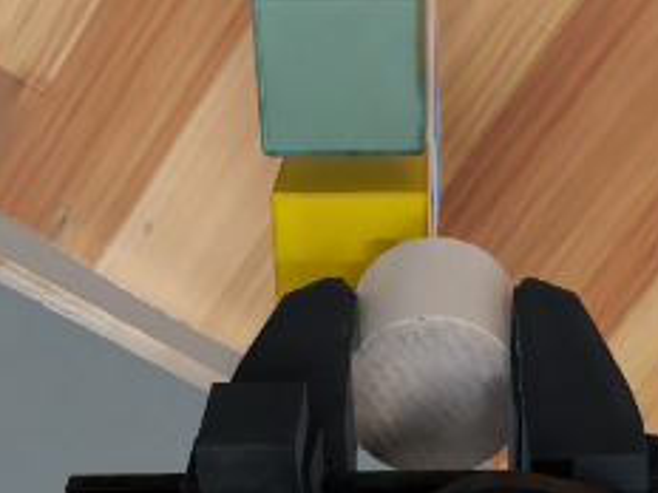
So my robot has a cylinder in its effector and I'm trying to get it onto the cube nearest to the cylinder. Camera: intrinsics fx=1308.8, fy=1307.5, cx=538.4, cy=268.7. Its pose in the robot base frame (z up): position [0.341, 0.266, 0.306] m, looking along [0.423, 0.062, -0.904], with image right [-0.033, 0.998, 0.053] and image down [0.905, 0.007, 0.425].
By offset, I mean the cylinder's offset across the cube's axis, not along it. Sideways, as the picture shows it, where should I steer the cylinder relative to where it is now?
Further left

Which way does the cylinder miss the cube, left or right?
right

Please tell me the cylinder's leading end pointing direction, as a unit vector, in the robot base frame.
[0.00, 0.00, -1.00]

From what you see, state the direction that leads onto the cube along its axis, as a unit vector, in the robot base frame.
[0.00, 0.00, -1.00]
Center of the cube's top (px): (350, 265)
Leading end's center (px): (436, 310)
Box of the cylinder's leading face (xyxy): [354, 236, 518, 381]
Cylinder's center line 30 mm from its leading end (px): (433, 399)
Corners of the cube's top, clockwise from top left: (267, 192), (428, 194), (428, 333), (276, 333)
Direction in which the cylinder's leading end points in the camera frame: [-0.06, -0.43, 0.90]
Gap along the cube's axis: 13.0 mm
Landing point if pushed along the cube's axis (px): (437, 278)
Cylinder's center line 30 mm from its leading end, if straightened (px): (432, 399)
